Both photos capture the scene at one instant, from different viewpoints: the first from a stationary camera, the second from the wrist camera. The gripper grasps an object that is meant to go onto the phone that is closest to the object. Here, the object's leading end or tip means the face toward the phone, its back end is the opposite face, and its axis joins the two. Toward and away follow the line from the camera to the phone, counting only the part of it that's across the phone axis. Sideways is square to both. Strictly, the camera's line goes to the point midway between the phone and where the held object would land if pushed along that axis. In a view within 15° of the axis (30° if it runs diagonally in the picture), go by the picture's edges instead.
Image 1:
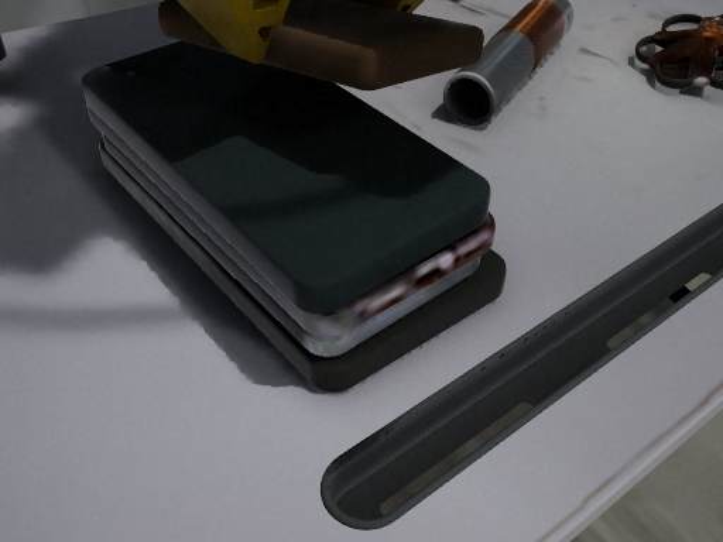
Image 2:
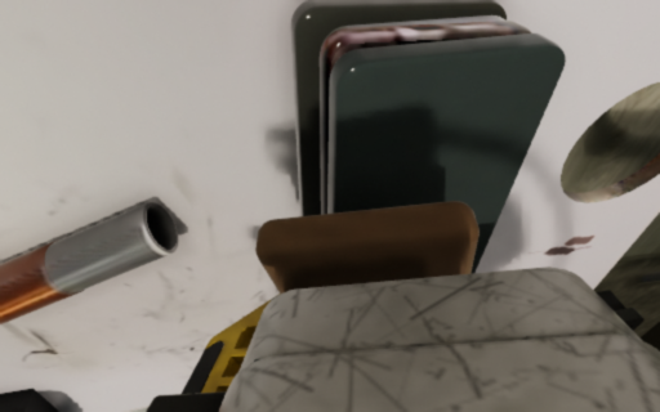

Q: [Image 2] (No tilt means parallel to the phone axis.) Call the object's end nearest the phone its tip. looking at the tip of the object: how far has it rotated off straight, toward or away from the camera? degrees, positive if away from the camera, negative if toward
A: -4.0°

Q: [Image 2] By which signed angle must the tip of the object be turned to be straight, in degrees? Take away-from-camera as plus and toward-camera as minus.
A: +4.0°

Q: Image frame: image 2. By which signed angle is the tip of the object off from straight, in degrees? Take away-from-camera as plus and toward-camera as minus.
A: -4.0°

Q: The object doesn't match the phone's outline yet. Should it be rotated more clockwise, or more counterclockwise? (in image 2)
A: It should be rotated more clockwise.

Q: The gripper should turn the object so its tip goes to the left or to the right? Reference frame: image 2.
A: So the tip goes to the left.

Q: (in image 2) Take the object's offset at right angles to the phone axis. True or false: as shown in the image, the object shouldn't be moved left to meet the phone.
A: True

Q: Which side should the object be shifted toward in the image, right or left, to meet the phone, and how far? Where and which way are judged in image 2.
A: Right, 23.3 mm
